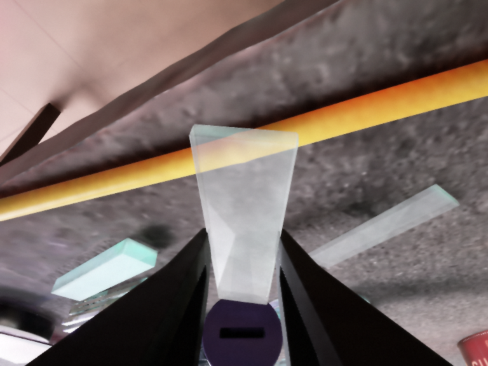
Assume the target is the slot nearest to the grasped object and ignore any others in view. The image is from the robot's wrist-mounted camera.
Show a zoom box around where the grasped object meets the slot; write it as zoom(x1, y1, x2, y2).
zoom(170, 180, 340, 350)
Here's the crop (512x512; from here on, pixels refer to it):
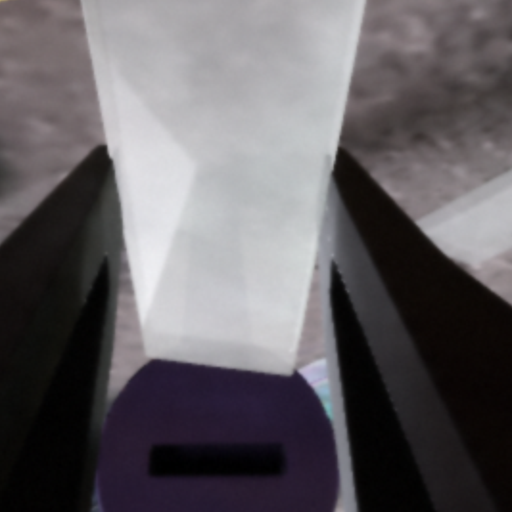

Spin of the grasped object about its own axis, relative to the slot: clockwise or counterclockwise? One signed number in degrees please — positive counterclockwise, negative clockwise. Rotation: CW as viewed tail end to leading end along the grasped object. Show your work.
Across its leading end, its midline runs from (147, 345) to (293, 363)
Matched to the slot, that would run from (146, 355) to (293, 353)
So it's rolled about 8° clockwise
So: -8

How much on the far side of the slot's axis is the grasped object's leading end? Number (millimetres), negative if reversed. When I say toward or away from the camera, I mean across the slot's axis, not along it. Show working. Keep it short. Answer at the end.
Leading end at (220, 354), slot at (217, 459)
Gap along the axis ≈ 34.3 mm
Pushed straight in, it lands at (219, 410)
Its miss has a component of 48.7 px away from the camera
Scale that way ≈ 4.98 px/mm
Offset = 48.7 / 4.98 = 9.8 mm
So: 9.8

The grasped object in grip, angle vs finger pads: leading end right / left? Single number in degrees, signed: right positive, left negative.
0

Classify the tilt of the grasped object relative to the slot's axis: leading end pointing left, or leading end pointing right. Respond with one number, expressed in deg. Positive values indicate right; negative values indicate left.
0

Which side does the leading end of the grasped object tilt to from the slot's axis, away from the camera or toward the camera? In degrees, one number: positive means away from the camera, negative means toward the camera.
0

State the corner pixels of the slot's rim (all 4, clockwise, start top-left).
(149, 444), (285, 442), (287, 474), (148, 476)

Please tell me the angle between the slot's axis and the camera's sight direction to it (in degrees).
14°

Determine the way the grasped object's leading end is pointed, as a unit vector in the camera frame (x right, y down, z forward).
[0.00, 0.66, 0.75]

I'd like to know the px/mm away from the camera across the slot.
5.2

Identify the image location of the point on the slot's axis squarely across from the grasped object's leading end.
(218, 408)

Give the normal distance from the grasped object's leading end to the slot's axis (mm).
9.8 mm

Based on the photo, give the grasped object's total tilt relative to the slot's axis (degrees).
1°
